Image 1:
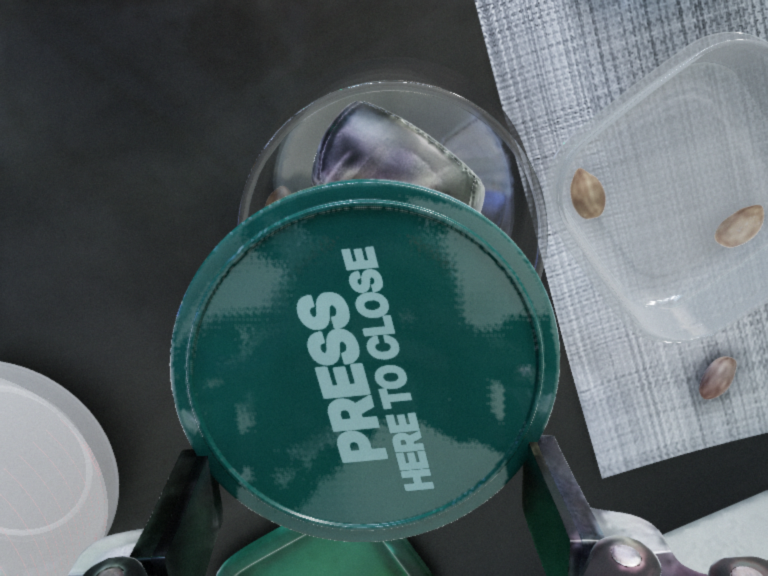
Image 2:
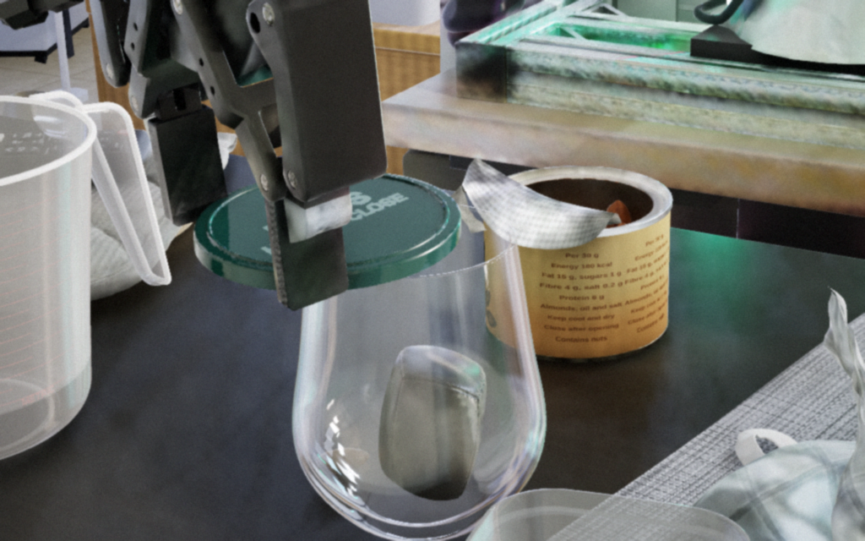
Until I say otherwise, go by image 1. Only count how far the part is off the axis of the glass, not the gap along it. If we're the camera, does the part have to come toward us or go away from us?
toward us
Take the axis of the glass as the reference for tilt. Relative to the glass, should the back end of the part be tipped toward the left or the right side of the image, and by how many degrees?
Toward the left side, 2.0 degrees
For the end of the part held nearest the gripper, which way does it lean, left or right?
right
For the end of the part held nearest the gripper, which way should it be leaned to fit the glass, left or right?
left
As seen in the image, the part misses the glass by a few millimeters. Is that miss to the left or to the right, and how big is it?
To the left, 3.6 mm
